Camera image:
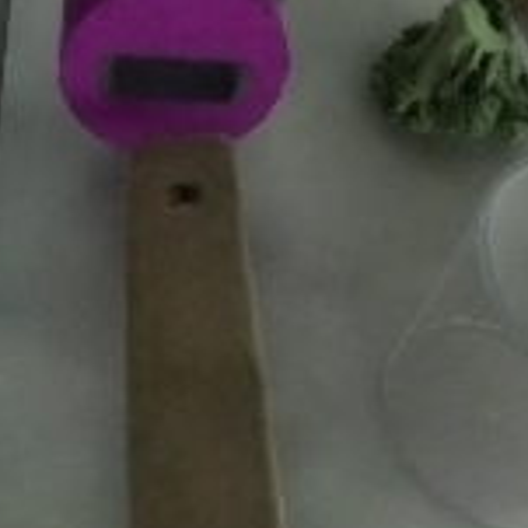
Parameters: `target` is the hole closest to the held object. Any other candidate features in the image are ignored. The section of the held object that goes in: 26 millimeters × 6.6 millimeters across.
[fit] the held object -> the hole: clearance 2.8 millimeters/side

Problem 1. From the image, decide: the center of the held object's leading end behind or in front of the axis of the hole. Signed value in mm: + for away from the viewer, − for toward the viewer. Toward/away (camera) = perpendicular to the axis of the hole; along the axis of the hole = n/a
7.4

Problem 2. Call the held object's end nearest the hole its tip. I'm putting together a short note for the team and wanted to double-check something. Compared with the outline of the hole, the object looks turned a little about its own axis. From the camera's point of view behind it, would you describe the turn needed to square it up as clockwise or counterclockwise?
Clockwise

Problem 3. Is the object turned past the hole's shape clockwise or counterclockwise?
counterclockwise

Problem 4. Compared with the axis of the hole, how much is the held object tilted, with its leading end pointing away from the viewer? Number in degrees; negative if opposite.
1

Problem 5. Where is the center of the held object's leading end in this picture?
[179, 141]

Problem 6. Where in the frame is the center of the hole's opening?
[174, 80]

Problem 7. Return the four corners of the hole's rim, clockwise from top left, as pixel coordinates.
[109, 56], [242, 64], [233, 102], [107, 95]

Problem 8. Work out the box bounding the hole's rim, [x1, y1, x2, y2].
[107, 56, 242, 102]

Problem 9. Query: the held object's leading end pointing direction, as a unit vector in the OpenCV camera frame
[-0.03, -0.81, 0.59]

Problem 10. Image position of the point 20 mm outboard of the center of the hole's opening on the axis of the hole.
[178, 139]

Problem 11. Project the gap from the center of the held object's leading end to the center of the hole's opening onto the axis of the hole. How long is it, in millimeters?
13.4 mm

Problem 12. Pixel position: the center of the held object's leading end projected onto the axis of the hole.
[176, 119]

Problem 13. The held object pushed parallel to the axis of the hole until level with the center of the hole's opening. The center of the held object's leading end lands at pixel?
[177, 103]
